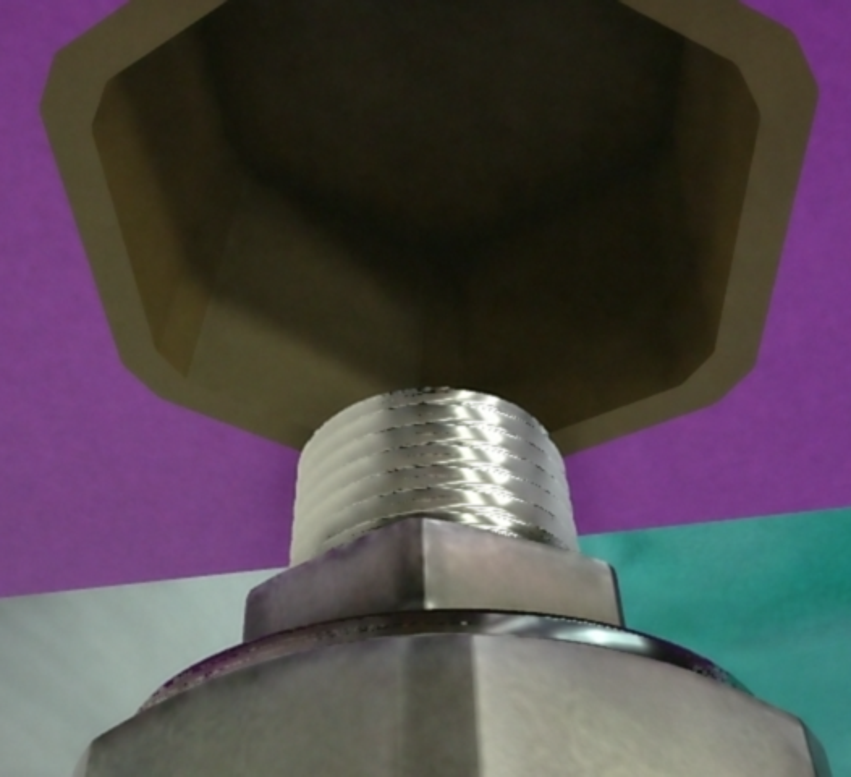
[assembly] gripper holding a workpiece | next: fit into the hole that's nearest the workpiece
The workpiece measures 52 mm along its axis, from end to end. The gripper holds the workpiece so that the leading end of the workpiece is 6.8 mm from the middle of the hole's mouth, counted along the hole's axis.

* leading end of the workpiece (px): (429, 470)
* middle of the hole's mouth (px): (420, 246)
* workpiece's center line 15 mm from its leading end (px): (437, 649)
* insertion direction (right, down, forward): [0.09, -0.71, 0.70]
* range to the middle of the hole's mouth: 7.7 cm
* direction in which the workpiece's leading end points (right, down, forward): [0.00, -0.74, 0.67]

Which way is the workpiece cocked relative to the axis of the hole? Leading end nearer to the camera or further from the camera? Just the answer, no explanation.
nearer

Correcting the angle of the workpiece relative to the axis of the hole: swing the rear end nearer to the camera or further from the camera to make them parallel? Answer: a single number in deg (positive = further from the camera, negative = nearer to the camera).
-2

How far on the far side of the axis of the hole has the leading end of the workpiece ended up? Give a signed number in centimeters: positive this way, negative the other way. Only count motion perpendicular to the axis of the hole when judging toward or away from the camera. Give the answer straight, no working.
1.58

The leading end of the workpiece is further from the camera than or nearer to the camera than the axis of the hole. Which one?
further

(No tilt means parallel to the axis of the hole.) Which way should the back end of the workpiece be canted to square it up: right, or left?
It should be canted left.

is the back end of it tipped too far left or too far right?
right
